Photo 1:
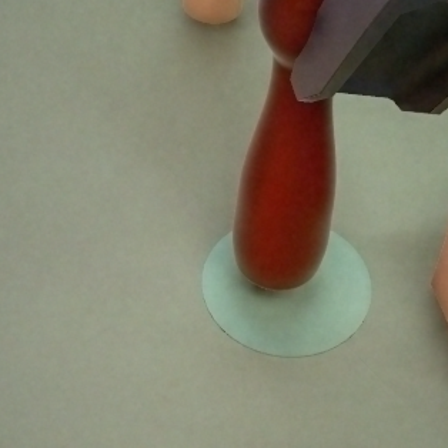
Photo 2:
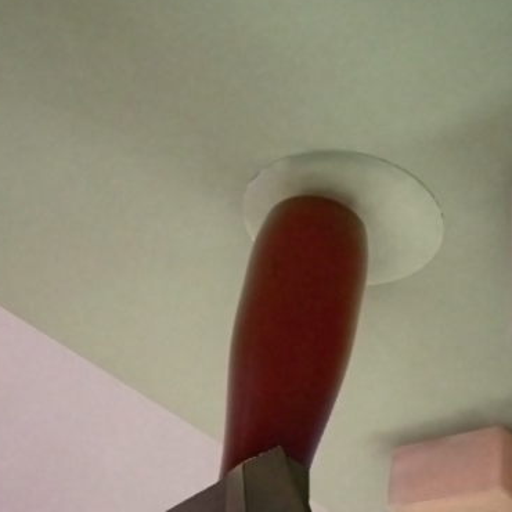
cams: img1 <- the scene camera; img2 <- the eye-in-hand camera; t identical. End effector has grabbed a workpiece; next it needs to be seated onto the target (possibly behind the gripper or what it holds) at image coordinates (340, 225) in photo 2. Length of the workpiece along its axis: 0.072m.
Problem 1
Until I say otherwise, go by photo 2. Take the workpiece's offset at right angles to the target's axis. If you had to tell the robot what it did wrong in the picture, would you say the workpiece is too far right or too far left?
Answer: I'd say it's too far left.
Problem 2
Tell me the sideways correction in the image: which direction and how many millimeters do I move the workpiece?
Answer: Right, 4 mm
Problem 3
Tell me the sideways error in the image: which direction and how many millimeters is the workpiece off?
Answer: Left, 4 mm
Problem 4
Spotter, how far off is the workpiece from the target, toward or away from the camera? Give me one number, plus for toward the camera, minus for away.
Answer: +2 mm
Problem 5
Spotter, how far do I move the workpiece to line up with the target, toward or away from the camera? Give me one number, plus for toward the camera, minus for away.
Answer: -2 mm
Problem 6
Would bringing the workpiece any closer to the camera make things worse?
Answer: Yes
